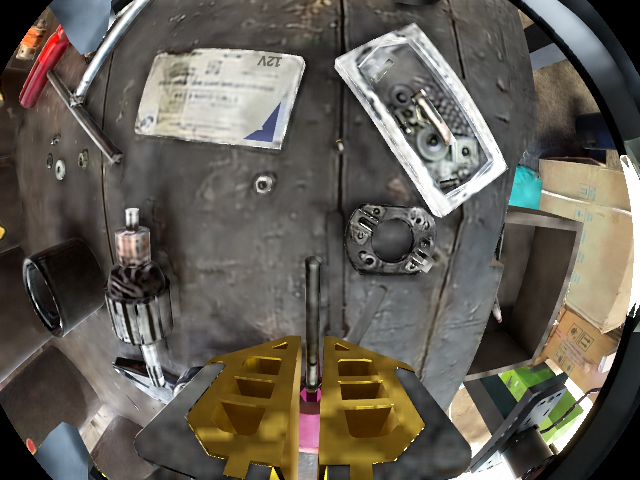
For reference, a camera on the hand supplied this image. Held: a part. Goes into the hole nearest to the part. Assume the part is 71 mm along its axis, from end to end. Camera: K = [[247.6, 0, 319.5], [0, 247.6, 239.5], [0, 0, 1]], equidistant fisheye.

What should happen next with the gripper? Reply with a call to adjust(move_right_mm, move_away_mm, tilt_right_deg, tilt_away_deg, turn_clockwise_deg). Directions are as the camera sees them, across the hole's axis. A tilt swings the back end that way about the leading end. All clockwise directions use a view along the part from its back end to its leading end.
adjust(-0.1, -0.3, 0, 11, 0)
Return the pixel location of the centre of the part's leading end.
(311, 386)
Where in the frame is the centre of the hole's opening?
(311, 393)
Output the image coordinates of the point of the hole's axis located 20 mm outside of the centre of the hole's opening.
(311, 365)
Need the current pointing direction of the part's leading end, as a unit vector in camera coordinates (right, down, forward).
[-0.03, 0.89, 0.45]
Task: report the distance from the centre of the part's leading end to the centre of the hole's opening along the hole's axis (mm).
5.1
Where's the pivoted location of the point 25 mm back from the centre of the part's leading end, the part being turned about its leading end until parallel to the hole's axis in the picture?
(312, 348)
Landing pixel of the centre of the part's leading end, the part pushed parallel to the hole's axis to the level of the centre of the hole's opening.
(311, 393)
